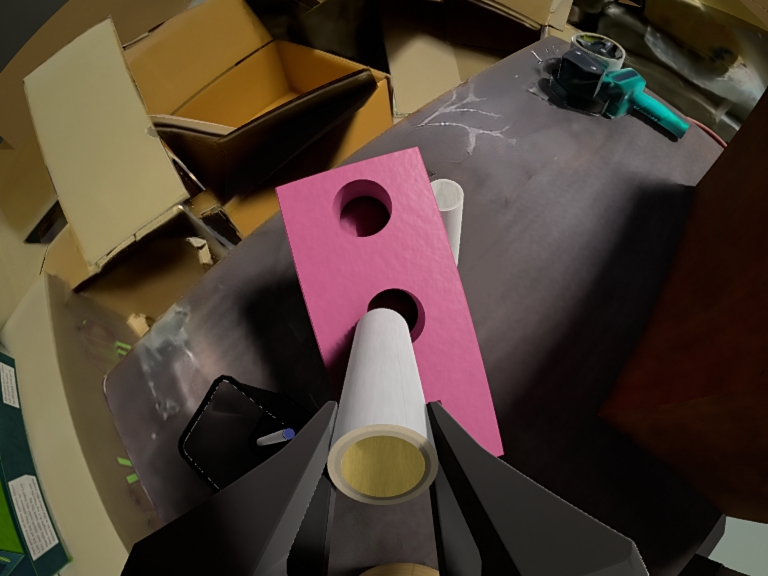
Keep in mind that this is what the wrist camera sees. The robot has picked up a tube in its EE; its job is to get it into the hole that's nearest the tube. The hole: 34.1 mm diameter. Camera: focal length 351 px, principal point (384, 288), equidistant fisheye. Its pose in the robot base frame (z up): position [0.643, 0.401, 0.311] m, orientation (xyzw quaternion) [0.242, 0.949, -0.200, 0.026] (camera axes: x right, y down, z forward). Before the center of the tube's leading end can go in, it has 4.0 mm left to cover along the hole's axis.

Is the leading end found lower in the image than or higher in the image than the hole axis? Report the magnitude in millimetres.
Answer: 8.0 mm lower

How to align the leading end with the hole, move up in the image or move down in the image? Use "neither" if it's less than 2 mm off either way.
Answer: Up

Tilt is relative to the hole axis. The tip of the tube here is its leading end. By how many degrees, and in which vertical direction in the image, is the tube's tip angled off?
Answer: 12° up

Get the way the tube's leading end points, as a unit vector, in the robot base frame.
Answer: [-0.13, -0.55, -0.83]

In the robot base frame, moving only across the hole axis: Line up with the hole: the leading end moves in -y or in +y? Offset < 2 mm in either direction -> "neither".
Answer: -y

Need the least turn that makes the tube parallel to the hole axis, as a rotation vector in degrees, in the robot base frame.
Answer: [10, -5, 2]

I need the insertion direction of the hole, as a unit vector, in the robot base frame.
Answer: [-0.03, -0.40, -0.92]

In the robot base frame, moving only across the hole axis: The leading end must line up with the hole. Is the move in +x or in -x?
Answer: -x

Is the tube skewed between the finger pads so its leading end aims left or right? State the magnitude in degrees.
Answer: 0°

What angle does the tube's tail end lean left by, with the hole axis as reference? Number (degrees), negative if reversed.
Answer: 0

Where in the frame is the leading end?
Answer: (382, 333)

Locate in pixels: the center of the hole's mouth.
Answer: (395, 318)

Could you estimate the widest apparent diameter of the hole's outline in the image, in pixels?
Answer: 61

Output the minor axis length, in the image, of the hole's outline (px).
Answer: 60

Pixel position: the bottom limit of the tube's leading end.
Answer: (382, 358)

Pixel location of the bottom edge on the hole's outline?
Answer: (395, 348)

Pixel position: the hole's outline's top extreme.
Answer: (395, 288)

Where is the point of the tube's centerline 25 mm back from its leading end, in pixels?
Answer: (382, 350)

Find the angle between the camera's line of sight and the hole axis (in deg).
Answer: 6

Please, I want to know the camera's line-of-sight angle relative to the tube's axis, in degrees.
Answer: 19

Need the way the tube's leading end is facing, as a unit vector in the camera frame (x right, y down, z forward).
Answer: [-0.01, -0.20, 0.98]

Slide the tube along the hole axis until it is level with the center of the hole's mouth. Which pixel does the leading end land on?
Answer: (382, 333)

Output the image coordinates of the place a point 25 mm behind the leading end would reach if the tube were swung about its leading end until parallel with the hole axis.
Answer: (382, 340)

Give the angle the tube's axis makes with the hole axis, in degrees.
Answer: 12
